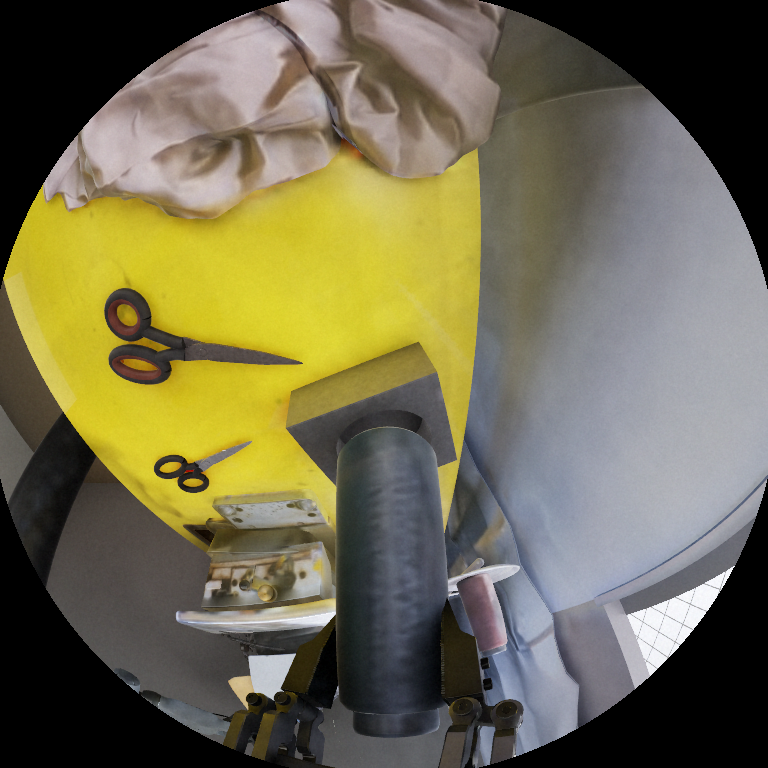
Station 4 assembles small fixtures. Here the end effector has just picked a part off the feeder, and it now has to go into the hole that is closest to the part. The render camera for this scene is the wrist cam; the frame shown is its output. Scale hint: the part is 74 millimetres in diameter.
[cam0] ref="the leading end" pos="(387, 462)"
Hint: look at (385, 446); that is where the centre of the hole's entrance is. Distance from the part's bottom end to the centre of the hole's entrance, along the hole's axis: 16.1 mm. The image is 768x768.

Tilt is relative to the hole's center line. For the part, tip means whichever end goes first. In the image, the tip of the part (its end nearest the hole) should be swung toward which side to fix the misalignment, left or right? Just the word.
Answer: left
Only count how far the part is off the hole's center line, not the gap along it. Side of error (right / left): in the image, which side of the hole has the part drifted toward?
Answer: Left
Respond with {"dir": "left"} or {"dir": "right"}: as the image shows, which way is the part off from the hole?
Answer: {"dir": "left"}
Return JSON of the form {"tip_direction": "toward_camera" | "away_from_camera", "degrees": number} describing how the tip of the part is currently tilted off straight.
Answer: {"tip_direction": "away_from_camera", "degrees": 9}
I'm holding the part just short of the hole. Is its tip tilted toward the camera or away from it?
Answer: Away from the camera.
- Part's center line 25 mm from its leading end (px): (387, 487)
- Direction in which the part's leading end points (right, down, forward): [-0.01, -0.47, 0.88]
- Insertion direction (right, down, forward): [-0.17, -0.58, 0.80]
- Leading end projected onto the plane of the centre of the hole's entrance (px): (383, 447)
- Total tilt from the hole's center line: 12°
